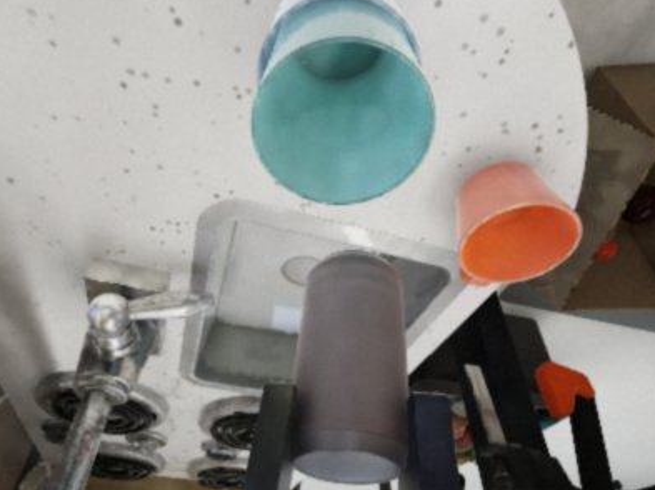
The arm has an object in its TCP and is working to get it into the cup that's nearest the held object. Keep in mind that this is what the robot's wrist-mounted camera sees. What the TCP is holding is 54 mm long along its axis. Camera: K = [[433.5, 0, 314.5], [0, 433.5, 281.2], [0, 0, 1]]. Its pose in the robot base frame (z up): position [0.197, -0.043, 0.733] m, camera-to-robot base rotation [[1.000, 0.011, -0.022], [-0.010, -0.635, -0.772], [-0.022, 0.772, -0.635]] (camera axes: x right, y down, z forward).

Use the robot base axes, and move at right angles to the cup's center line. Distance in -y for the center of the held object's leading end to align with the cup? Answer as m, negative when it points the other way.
-0.0342
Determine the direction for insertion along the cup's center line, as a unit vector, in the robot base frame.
[0.00, 0.00, -1.00]
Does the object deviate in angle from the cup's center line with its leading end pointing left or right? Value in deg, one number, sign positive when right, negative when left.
4
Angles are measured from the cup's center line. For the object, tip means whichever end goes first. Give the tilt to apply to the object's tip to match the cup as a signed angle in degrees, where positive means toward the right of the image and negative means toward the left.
-4°
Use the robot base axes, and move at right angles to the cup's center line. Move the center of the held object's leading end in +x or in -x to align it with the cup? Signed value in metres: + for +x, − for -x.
-0.0044
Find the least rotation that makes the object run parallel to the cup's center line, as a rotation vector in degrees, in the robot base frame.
[0, 4, 0]
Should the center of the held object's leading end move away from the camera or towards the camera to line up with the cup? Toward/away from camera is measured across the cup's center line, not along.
Towards
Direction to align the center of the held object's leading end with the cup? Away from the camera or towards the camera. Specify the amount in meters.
0.0344 m towards
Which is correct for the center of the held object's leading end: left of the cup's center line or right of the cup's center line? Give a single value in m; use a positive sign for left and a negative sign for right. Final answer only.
-0.0016
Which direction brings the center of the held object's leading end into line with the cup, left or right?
Left
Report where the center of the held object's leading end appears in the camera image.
(353, 277)
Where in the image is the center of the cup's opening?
(342, 133)
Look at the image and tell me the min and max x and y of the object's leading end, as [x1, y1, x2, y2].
[311, 248, 397, 303]
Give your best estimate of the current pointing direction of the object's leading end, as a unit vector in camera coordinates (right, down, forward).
[0.08, -0.77, 0.63]
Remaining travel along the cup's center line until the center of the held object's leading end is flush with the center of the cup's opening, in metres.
0.0206 m
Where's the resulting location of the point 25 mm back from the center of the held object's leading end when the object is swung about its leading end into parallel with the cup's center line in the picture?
(357, 352)
